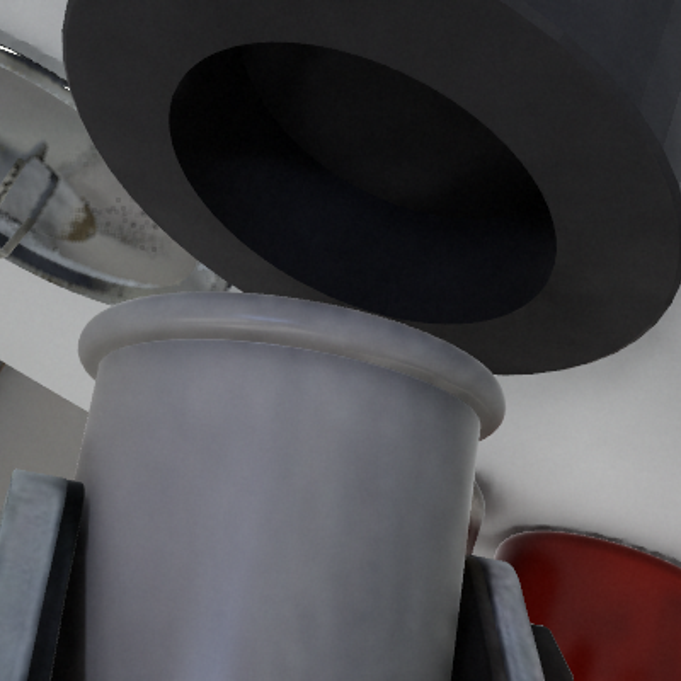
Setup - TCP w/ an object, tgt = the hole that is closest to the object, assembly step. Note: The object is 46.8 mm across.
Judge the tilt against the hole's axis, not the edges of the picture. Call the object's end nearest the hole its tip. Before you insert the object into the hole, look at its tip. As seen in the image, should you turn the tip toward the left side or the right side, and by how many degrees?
The right side, 15 degrees

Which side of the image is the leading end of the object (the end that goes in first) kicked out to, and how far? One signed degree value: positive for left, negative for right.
15°

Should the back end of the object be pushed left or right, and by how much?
Left, 15°

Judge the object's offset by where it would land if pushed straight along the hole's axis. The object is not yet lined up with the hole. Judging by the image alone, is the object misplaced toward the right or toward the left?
Toward the right

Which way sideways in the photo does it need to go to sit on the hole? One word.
left

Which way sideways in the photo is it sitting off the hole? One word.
right

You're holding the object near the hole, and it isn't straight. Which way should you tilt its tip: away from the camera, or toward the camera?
away
